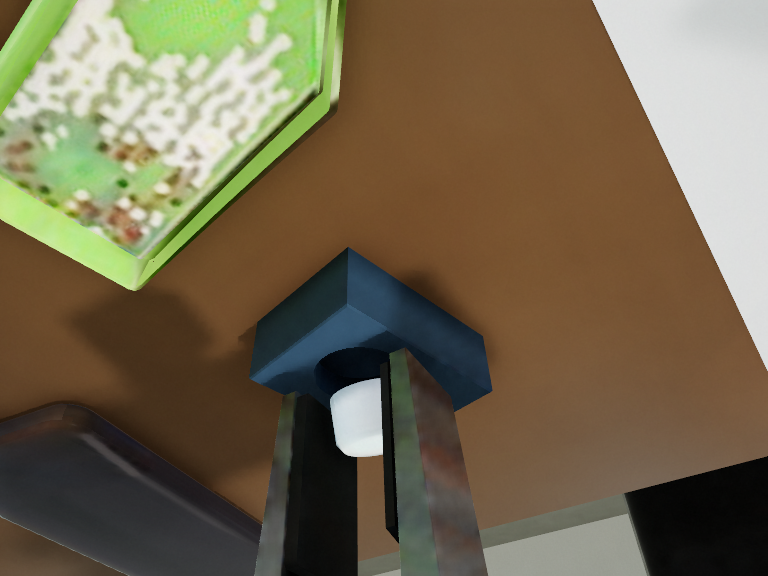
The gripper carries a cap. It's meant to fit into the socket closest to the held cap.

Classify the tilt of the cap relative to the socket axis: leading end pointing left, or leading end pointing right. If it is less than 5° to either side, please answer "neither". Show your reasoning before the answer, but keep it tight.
Leading end at x=372, y=394
10 mm back along its center line: x=379, y=433
If it were straight, that would be at x=373, y=429
The difference has a component of 6.5 px right
At about 4.1 px/mm, that's 6.5 / 4.1 = 1.6 mm
Its rear end leans asin(1.6 / 10) = 9° that way, so its leading end points left
So: left
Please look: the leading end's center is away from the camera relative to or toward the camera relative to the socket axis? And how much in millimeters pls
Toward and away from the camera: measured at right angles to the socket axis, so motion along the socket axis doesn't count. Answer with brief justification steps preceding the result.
Leading end at x=372, y=394, socket at x=359, y=375
Gap along the axis ≈ 6.2 mm
Pushed straight in, it lands at x=372, y=374
Its miss has a component of 0.9 px toward the camera
Scale that way ≈ 2.27 px/mm
Offset = 0.9 / 2.27 = 0.4 mm
So: toward, 0.4 mm
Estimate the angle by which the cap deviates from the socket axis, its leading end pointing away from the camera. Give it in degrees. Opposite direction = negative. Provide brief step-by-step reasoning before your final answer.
If it were straight, the cap would be seen about 56° from end-on
It's seen about 71° from end-on
Its rear end leans 71 - 56 = 15° away from the camera, so its leading end points toward the camera
So: -15
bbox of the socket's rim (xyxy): [313, 347, 404, 401]
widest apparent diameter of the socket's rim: 91 px
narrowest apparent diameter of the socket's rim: 54 px
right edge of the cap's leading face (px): x=415, y=387
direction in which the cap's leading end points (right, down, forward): [-0.18, -0.86, 0.48]
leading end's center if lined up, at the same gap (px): x=359, y=395
